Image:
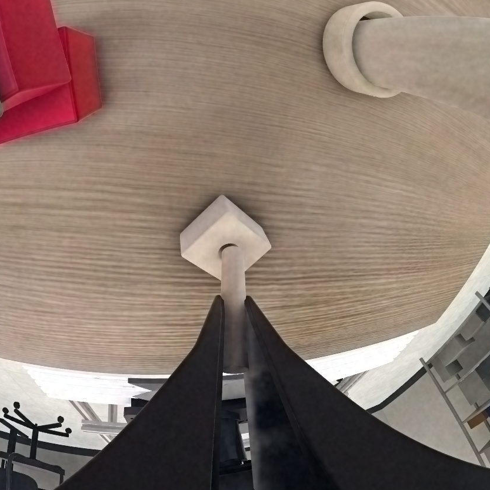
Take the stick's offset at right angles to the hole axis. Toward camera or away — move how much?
4 mm away from the camera.

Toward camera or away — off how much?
4 mm toward the camera.

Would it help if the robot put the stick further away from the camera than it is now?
Yes

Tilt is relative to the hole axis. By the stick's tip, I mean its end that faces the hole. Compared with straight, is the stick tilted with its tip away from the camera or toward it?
It's tilted with its tip toward the camera.

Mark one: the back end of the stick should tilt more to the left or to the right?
right

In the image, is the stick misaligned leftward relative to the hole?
No

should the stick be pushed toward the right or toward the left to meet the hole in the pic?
toward the left

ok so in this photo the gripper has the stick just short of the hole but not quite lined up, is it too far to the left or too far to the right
too far to the right
